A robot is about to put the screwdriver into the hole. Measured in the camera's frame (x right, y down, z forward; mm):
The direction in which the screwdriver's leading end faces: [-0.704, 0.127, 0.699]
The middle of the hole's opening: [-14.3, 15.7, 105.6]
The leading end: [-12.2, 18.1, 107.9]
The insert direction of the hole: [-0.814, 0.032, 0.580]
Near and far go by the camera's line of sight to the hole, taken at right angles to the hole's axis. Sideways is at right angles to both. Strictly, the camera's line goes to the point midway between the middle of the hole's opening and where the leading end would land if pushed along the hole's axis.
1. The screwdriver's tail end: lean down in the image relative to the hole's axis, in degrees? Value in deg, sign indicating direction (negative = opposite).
-4

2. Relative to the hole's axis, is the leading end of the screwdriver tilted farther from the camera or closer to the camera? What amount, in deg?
10 degrees farther

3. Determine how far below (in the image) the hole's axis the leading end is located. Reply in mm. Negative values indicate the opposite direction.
1.8

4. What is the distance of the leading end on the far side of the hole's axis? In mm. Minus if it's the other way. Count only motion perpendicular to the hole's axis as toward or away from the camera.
3.4
